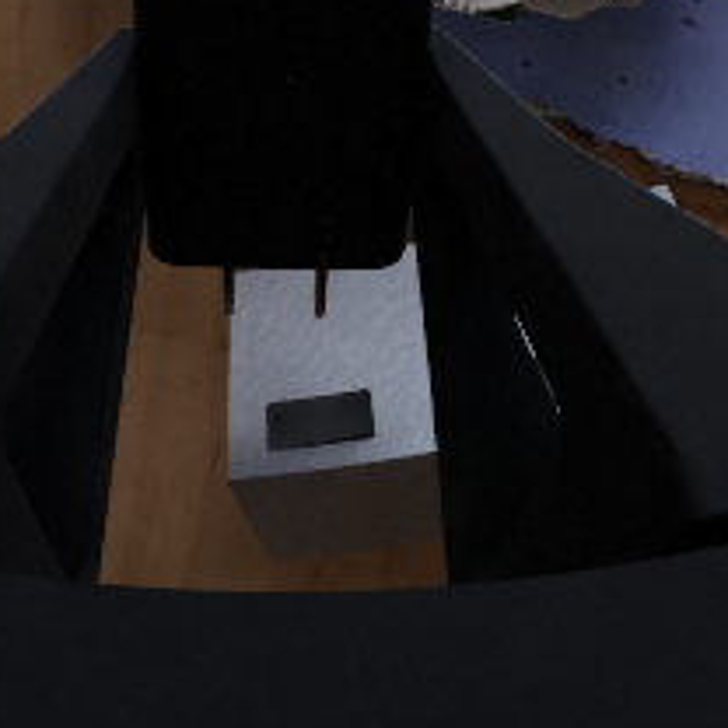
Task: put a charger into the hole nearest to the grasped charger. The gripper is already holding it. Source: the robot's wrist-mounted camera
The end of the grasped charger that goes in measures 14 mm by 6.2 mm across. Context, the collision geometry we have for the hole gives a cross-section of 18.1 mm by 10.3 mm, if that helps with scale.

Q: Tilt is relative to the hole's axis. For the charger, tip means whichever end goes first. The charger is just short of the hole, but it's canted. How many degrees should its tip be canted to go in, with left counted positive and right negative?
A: -14°
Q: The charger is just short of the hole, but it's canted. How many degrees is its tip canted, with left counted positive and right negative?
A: +14°
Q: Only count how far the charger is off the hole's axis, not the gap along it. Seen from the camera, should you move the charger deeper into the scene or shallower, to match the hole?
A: Deeper
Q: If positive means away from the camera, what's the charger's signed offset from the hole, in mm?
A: -1.5 mm
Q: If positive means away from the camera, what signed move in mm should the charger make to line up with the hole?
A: +1.5 mm
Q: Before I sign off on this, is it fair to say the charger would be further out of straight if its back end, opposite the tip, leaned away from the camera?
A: Yes
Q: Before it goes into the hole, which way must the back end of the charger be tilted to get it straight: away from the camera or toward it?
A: The back end must be tilted 3° toward the camera.
